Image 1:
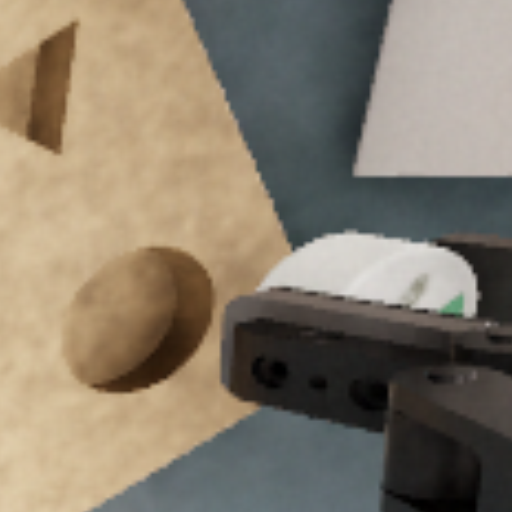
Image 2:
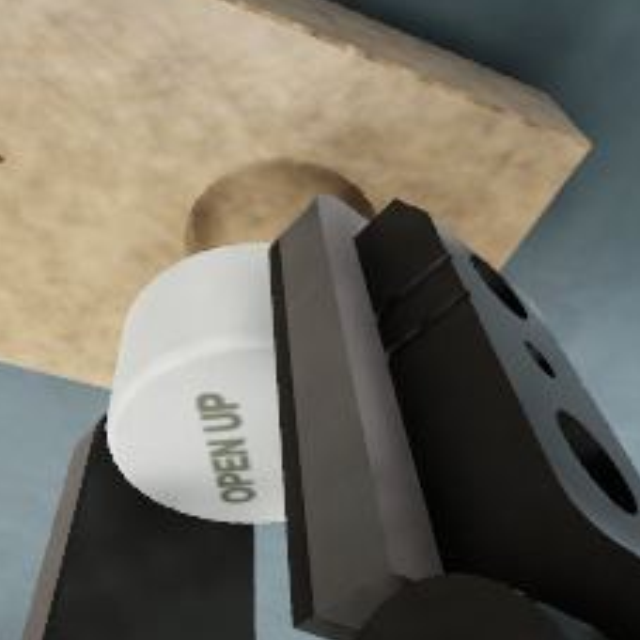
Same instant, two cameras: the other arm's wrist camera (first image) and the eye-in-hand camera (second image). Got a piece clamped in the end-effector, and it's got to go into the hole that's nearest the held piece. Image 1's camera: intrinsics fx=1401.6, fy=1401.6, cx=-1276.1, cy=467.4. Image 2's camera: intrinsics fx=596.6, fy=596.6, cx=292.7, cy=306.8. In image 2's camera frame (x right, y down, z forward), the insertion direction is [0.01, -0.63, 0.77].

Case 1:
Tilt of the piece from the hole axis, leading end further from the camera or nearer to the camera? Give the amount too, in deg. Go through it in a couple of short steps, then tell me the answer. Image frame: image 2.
If it were straight, the piece would be seen about 44° from end-on
It's seen about 45° from end-on
Its rear end leans 45 - 44 = 1° further from the camera, so its leading end points nearer to the camera
So: Nearer, 1 deg
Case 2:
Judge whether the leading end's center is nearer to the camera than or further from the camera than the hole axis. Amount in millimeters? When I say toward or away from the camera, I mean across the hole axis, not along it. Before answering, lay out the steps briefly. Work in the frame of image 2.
Image 2: leading end at [257, 350], hole at [283, 250]
Image 1: leading end at [317, 310], hole at [137, 320]
Let g be the gap along the axis, d the offset away from image 2's camera, and s the offset to the right in image 2
s ≈ -2.7 mm
In image 2 it looks 11.9 mm out along the axis: 0.56 g + 0.83 d + 0.02 s = 11.9
In image 1 it looks 24.0 mm out along the axis: 0.72 g - 0.32 d + 0.61 s = 24.0
Solving: g = 32.3 mm, d = -7.4 mm
So: Nearer, 7.4 mm
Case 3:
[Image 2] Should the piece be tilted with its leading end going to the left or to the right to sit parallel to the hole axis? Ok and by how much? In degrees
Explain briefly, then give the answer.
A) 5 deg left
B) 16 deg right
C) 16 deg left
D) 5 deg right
Leading end at [257, 350]
10 mm back along its center line: [259, 417]
If it were straight, that would be at [252, 416]
The difference has a component of 7.7 px to the right
At about 9.51 px/mm, that's 7.7 / 9.51 = 0.8 mm
Its rear end leans asin(0.8 / 10) = 5° that way, so its leading end points to the left
So: D
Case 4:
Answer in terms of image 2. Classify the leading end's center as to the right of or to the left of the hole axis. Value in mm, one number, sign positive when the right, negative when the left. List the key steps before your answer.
Leading end at [257, 350], hole at [283, 250]
Gap along the axis ≈ 32.3 mm
Pushed straight in, it lands at [269, 211]
Its miss has a component of 16.2 px to the left
Scale that way ≈ 6.1 px/mm
Offset = 16.2 / 6.1 = 2.7 mm
So: -2.7
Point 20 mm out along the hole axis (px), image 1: [231, 336]
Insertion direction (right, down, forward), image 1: [-0.01, -0.27, 0.96]
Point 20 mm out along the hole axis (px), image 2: [279, 329]
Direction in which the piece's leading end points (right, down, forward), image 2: [-0.07, -0.65, 0.76]
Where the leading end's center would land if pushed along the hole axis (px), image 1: [157, 287]
